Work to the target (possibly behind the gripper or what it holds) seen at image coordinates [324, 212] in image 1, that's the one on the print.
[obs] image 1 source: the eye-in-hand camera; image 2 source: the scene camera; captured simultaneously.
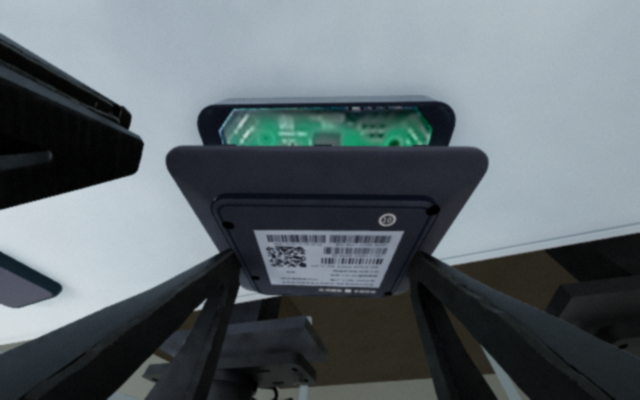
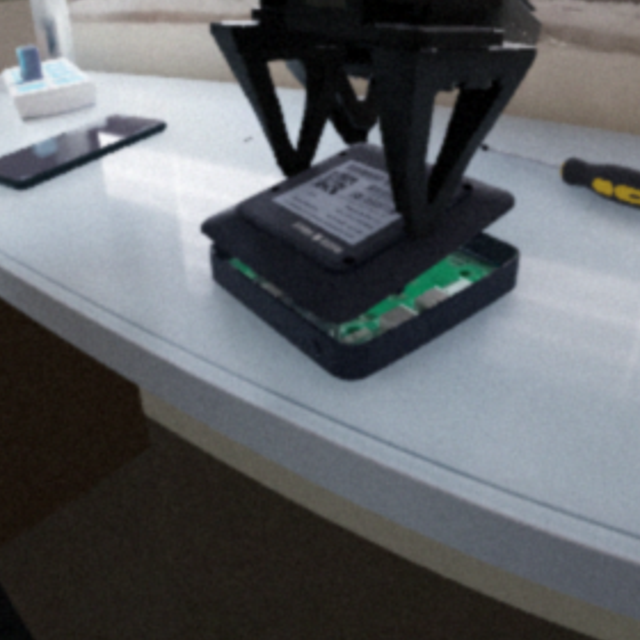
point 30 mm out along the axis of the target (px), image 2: (363, 189)
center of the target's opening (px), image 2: (363, 249)
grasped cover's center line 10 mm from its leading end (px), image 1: (323, 258)
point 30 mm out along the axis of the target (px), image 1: (323, 254)
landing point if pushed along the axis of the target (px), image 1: (324, 219)
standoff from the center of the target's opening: 16.3 mm
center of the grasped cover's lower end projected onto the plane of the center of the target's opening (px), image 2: (354, 253)
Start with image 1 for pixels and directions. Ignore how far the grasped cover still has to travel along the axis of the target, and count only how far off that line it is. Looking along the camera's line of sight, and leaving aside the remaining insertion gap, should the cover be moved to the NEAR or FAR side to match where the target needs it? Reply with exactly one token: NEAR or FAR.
NEAR
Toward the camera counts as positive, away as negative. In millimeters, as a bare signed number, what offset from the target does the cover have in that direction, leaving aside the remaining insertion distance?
-5.2
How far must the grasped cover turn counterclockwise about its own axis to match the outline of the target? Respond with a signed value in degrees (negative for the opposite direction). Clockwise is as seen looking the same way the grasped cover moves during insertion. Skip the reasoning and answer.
1
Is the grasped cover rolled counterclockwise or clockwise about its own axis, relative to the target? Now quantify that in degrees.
1 degree clockwise
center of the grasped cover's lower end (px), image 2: (354, 220)
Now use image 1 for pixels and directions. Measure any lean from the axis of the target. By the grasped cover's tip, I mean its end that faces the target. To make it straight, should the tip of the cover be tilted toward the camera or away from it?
The tip should be tilted 9° away from the camera.
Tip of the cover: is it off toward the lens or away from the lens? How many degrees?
Toward the lens, 9°
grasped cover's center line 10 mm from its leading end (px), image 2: (351, 201)
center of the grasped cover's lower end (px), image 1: (323, 240)
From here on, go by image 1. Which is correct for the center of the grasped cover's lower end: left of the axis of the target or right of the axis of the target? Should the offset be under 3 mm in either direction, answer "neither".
neither
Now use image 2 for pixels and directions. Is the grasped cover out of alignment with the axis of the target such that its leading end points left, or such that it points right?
right
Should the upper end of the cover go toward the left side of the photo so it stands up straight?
No
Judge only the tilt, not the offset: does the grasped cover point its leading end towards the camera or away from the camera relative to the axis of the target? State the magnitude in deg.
6 degrees away
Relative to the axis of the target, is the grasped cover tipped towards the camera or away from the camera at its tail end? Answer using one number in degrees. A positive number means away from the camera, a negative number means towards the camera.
-6
